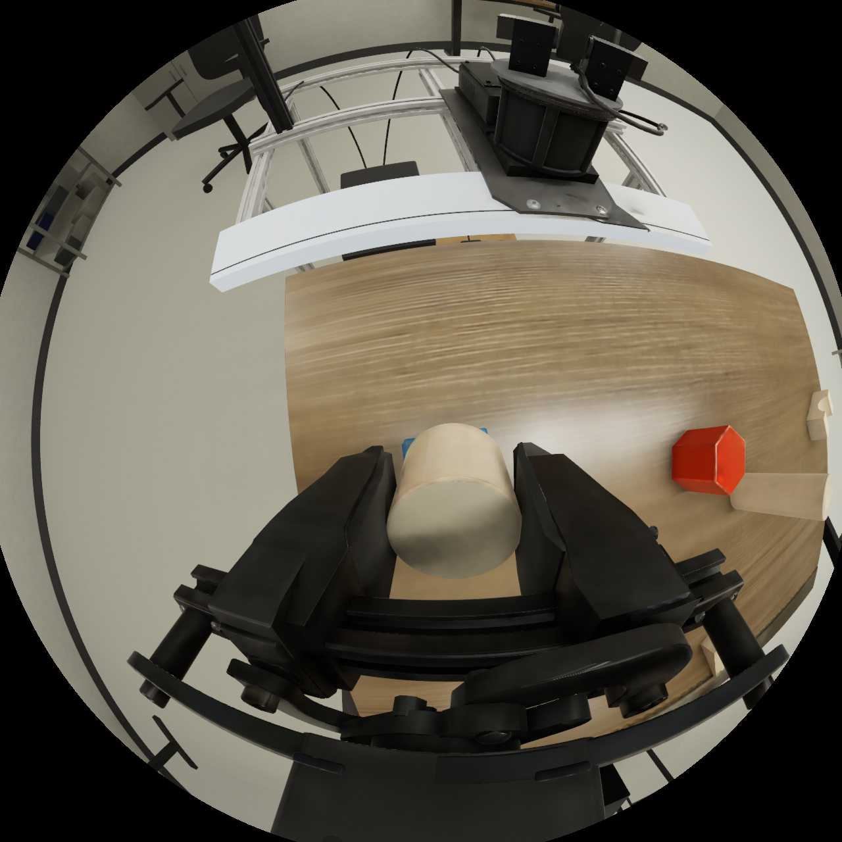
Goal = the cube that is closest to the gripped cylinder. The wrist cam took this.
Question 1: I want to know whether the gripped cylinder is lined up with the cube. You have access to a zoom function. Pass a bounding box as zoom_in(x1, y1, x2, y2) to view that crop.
zoom_in(320, 350, 560, 590)
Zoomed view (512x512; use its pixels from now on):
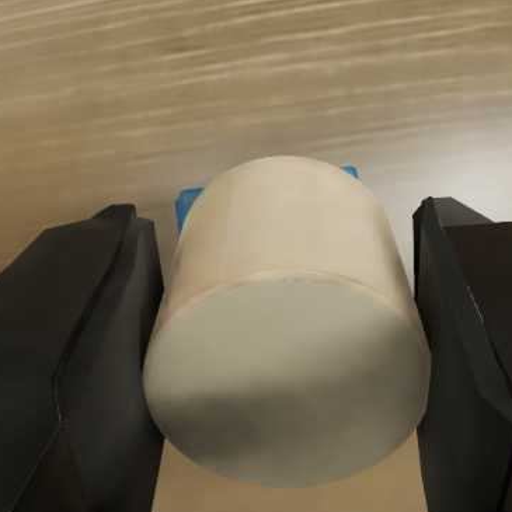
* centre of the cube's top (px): x=279, y=265
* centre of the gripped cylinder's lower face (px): x=286, y=254
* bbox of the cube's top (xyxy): [175, 164, 379, 364]
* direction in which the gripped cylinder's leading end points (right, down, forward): [0.10, -0.35, 0.93]
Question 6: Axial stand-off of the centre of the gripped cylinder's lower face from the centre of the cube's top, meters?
Can't tell exactly when looking along the axis: probably 0.009 to 0.021 m. A side view would help.
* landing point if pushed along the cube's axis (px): x=281, y=249
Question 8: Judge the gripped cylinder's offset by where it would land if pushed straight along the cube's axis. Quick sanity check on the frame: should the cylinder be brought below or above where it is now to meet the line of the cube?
Below
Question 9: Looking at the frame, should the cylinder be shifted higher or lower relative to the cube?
Lower
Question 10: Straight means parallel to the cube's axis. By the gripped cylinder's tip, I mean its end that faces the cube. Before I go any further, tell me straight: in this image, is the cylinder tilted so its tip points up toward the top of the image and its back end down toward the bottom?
Yes
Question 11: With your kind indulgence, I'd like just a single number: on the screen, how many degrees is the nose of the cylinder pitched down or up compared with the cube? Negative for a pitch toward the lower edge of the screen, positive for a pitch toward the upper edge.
+26°
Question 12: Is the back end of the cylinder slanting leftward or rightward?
It slants leftward.
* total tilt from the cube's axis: 26°
